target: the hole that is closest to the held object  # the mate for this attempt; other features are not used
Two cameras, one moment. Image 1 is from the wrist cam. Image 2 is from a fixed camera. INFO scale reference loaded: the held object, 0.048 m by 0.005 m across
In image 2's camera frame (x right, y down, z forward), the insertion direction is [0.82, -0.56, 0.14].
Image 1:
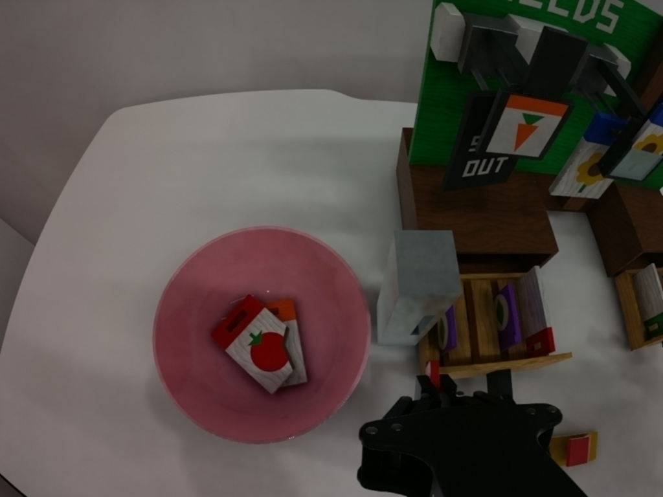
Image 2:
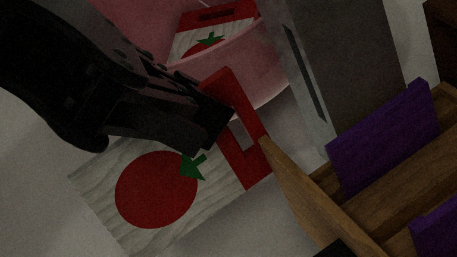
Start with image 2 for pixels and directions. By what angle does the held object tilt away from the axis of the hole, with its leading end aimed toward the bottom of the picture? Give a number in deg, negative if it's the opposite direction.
-1
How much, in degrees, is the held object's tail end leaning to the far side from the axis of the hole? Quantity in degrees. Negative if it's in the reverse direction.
1
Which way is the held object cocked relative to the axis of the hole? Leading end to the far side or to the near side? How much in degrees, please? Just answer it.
Near side, 1°
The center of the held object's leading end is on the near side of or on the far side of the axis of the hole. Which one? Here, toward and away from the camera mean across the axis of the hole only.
Near side
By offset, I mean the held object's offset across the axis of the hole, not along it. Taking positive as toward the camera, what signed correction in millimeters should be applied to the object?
-4.5 mm
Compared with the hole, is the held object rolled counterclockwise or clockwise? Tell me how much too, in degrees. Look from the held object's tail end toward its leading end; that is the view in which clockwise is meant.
Counterclockwise, 9°
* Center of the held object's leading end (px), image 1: (431, 364)
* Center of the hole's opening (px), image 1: (421, 326)
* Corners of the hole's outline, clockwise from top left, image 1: (424, 315), (435, 315), (418, 334), (409, 335)
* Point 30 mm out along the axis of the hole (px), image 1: (423, 371)
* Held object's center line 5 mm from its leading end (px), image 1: (431, 372)
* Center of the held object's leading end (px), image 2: (256, 115)
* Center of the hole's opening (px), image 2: (305, 76)
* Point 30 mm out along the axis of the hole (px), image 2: (243, 118)
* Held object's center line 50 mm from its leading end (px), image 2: (148, 192)
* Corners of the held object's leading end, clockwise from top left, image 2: (225, 64), (231, 68), (285, 163), (279, 158)
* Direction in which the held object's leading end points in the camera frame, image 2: [0.81, -0.57, 0.12]
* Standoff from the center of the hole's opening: 26.0 mm
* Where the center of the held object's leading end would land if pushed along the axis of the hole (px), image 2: (311, 78)
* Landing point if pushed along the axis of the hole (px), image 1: (428, 325)
